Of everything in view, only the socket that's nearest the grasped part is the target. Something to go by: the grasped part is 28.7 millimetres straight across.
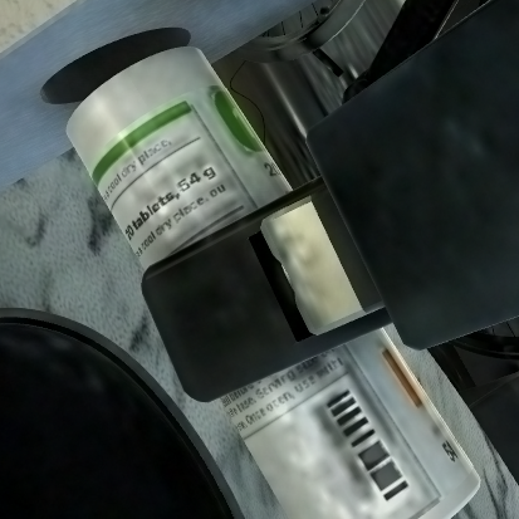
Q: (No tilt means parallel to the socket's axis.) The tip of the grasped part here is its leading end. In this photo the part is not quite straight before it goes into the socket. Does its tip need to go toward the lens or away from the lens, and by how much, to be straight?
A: Toward the lens, 5°
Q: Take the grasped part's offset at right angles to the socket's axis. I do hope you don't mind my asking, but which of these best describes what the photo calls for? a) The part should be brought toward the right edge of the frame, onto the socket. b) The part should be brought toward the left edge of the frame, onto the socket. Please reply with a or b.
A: b
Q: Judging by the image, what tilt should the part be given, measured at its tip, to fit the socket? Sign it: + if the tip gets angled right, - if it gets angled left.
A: 8°
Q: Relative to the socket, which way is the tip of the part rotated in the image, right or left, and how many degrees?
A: Left, 8 degrees
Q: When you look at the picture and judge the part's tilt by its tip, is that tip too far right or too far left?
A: The tip is too far left.
